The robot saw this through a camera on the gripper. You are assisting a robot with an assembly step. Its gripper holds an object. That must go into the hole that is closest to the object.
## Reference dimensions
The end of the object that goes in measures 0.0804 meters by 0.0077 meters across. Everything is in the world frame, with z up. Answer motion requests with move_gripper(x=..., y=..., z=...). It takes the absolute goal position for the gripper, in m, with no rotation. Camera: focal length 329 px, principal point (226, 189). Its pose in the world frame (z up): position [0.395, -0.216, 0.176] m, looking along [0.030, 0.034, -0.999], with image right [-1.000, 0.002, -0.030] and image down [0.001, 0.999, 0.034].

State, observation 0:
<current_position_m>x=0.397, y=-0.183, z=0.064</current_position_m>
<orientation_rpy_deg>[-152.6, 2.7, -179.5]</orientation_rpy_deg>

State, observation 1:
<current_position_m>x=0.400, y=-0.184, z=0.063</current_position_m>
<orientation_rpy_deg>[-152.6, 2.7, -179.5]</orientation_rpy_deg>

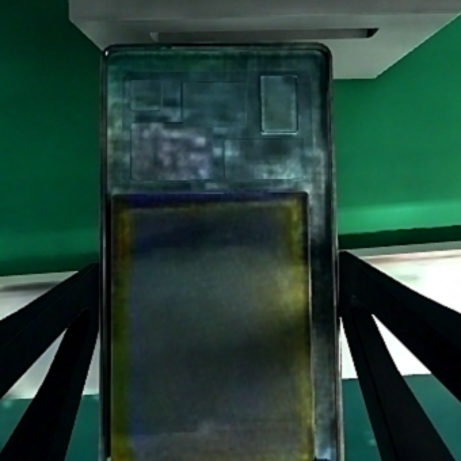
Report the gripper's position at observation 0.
x=0.397, y=-0.183, z=0.064
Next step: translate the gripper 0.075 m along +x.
move_gripper(x=0.475, y=-0.184, z=0.063)
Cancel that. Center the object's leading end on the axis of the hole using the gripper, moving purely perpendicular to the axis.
move_gripper(x=0.384, y=-0.184, z=0.059)
